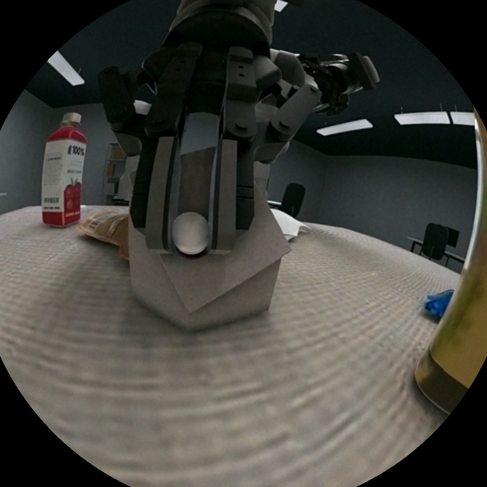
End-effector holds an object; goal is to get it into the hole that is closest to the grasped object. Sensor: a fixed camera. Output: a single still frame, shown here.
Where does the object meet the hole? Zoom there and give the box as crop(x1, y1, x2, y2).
crop(130, 190, 230, 290)
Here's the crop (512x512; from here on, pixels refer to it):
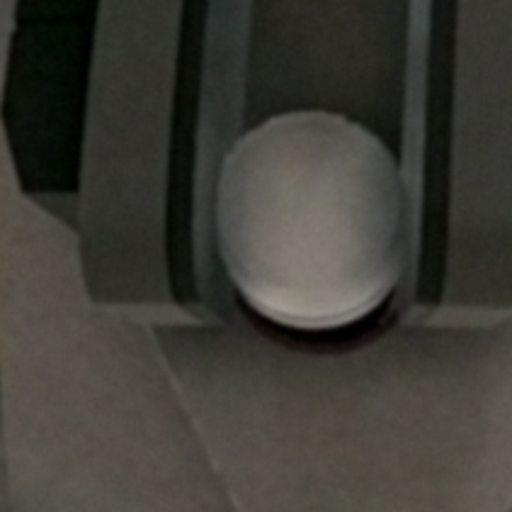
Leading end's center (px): [313, 235]
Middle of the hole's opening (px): [322, 257]
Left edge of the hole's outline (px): [234, 249]
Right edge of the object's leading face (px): [406, 240]
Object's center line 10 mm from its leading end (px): [309, 200]
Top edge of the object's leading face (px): [320, 145]
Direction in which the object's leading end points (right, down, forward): [-0.24, 0.19, 0.95]

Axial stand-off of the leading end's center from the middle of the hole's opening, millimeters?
Hard to tell from nearly end-on: roughly 1 to 12 mm. A side view would help.
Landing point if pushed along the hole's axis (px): [303, 262]

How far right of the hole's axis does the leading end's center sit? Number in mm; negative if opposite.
-1.6

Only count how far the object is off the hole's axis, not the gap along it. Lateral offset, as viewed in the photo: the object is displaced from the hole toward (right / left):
Left

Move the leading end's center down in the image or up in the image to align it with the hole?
Up

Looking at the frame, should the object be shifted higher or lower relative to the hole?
Higher

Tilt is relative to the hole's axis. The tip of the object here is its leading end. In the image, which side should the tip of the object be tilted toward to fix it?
Left

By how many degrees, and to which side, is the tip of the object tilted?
7.1° to the right
